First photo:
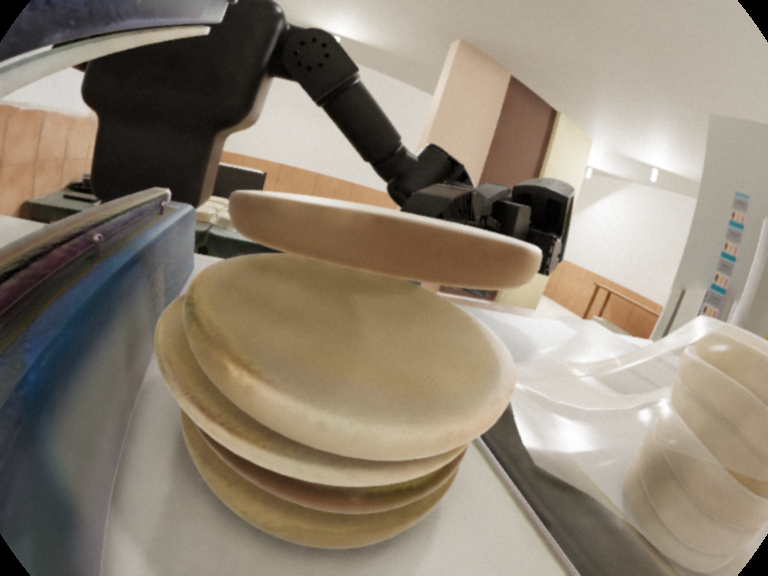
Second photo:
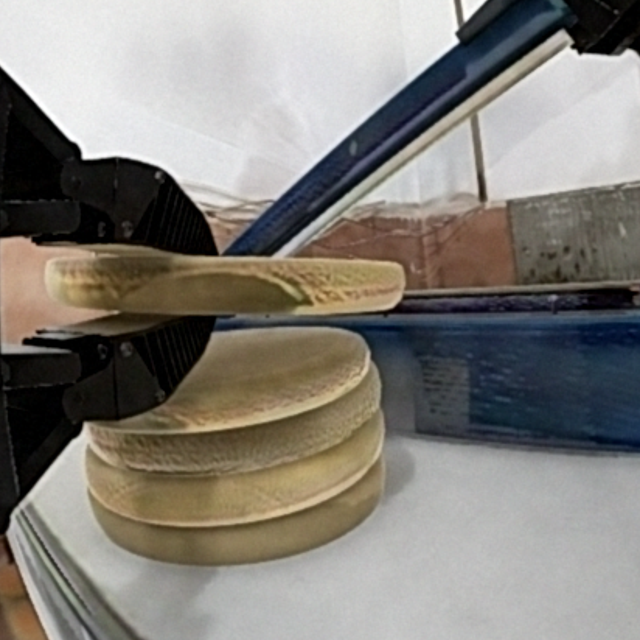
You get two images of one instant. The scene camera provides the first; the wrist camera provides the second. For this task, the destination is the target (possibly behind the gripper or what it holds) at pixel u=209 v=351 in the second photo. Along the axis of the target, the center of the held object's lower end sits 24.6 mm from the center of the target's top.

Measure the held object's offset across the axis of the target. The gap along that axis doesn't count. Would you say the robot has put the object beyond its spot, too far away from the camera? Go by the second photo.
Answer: No
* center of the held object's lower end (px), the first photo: x=377, y=242
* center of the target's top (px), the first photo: x=364, y=305
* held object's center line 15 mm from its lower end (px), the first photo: x=383, y=213
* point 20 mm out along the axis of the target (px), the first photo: x=377, y=263
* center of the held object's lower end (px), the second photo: x=220, y=300
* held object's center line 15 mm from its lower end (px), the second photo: x=220, y=265
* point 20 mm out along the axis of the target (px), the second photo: x=204, y=309
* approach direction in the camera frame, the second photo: [0.10, 0.99, 0.05]
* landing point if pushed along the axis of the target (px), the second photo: x=227, y=358
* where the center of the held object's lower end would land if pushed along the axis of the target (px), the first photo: x=364, y=287
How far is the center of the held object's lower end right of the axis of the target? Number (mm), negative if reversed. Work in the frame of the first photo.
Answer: -2.8
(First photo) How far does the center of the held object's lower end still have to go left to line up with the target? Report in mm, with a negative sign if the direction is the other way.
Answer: -2.8
